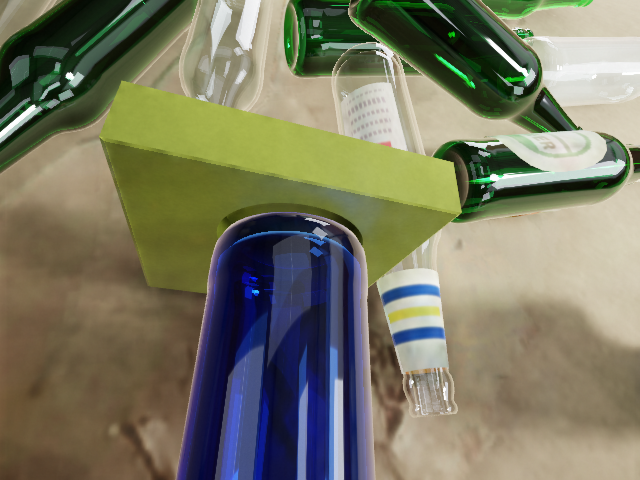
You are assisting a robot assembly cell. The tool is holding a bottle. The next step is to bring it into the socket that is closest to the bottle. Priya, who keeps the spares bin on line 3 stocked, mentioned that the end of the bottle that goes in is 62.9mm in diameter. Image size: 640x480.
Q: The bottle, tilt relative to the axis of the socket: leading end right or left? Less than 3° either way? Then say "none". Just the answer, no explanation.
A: none
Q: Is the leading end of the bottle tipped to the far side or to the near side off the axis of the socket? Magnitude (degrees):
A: far side, 1°
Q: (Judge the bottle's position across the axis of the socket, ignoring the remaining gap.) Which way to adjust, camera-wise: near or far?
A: Far.
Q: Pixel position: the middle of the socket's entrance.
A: (290, 242)
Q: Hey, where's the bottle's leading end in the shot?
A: (291, 244)
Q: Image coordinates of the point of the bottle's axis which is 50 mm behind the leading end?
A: (284, 366)
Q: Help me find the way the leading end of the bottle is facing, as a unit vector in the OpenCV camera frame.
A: [0.02, -0.88, 0.47]
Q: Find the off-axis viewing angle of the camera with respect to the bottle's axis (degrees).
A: 63°
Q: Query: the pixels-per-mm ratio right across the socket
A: 2.2
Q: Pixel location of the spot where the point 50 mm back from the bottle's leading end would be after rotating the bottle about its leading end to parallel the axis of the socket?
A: (281, 366)
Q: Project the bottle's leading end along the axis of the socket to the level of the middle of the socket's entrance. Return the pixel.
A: (292, 233)
